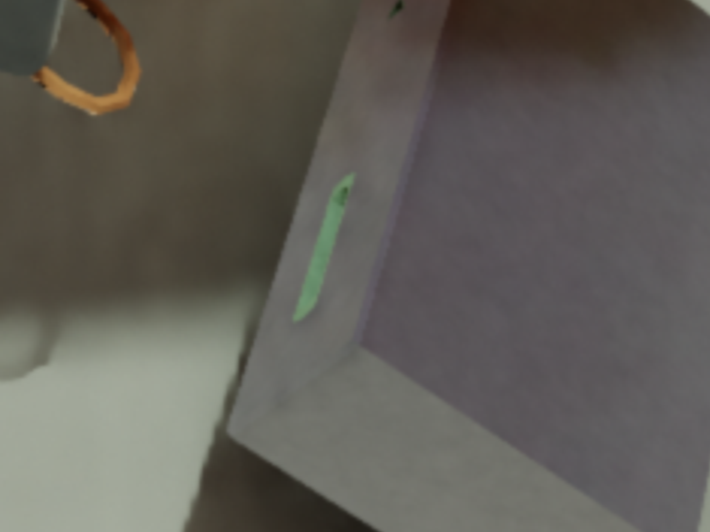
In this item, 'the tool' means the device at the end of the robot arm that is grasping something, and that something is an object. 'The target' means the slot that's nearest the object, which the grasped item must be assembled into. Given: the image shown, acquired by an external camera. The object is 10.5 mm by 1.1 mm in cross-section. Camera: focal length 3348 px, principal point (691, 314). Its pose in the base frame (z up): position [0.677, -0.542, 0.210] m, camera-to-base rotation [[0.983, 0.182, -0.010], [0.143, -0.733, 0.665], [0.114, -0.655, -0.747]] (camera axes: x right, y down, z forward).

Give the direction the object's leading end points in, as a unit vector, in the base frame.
[0.78, -0.04, -0.62]
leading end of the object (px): (133, 91)
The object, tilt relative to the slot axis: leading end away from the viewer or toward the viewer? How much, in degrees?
away, 1°
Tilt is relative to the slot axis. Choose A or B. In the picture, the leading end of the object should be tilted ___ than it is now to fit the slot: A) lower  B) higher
B
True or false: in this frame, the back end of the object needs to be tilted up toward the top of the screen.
False
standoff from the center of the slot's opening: 18.3 mm
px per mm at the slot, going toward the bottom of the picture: 13.7
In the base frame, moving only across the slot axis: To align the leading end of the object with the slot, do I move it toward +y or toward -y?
-y
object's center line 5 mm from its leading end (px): (79, 48)
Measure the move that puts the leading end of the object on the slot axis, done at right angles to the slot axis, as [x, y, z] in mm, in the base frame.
[-0.9, -0.7, -1.2]
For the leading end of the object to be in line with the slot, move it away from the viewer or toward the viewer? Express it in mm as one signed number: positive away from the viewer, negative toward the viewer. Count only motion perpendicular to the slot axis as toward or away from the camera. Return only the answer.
0.6
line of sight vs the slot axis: 71°
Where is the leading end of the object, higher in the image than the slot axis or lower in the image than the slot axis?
higher
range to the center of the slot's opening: 24.6 cm
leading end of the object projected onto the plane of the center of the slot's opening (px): (338, 230)
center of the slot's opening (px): (324, 246)
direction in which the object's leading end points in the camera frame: [0.69, 0.58, 0.43]
